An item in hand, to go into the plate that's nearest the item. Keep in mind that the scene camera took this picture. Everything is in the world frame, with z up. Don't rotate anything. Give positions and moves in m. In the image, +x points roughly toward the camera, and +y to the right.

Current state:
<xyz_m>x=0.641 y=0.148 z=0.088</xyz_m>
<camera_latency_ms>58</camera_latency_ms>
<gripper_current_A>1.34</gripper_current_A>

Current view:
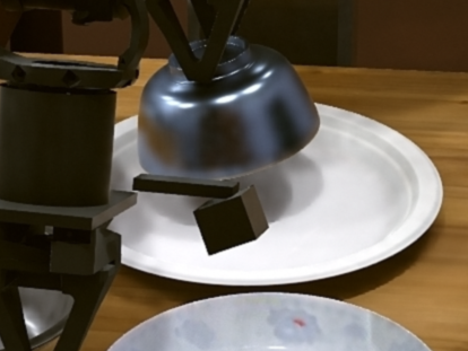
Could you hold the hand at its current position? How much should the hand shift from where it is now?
x=0.000 y=0.000 z=0.000

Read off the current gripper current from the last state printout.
1.34 A
